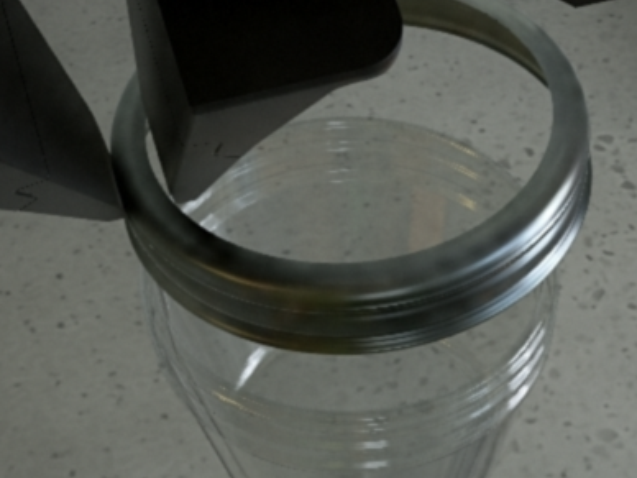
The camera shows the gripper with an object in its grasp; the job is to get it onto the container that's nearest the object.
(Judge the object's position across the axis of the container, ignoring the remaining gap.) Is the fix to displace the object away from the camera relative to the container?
No
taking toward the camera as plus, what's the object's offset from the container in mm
-7.9 mm
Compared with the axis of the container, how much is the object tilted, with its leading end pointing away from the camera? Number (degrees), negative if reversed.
+1
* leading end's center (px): [360, 170]
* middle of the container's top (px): [353, 250]
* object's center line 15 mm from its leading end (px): [351, 110]
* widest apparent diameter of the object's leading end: 468 px
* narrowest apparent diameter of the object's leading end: 334 px
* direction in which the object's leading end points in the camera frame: [-0.02, 0.53, 0.85]
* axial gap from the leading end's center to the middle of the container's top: 13.8 mm
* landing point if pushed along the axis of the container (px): [362, 222]
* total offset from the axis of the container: 8.2 mm
